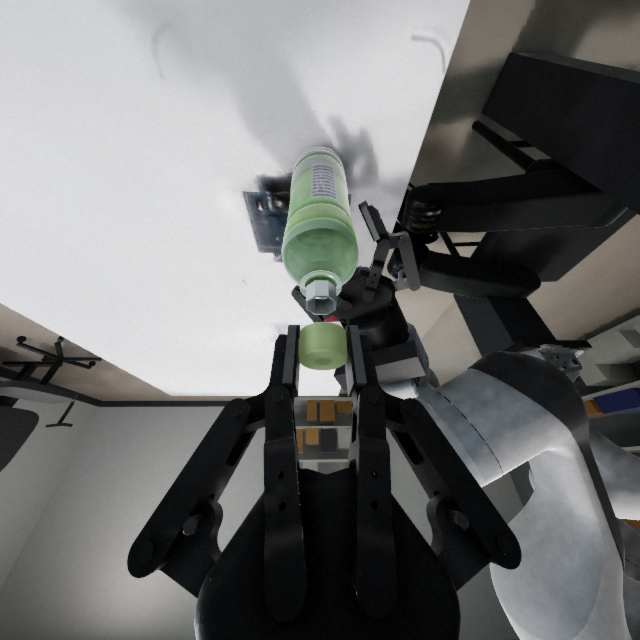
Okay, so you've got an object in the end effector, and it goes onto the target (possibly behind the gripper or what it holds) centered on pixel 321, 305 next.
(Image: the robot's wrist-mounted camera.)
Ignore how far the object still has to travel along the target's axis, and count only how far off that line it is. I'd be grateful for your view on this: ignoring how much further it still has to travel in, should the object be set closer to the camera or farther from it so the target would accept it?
farther

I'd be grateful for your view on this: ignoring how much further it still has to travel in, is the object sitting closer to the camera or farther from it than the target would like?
closer
